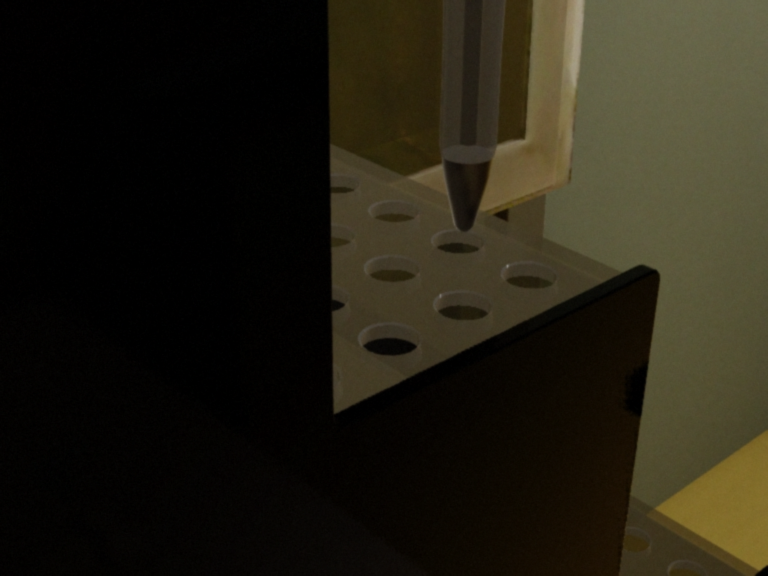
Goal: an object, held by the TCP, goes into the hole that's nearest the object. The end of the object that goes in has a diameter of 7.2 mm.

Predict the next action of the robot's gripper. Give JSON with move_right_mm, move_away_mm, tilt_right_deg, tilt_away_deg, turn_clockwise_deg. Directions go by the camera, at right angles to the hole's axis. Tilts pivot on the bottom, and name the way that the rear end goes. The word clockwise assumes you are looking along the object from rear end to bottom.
{"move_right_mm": 0.4, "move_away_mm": -0.5, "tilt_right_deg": -1, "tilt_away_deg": -2, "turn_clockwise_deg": 0}

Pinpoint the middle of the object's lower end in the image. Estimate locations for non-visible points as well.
(463, 229)

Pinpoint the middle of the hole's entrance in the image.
(463, 305)

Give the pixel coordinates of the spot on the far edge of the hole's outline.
(463, 291)

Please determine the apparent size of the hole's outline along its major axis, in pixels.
56

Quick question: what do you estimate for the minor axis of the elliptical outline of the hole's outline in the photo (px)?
28

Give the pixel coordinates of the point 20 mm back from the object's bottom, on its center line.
(468, 128)

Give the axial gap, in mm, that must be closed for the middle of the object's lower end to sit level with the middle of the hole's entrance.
16.2 mm
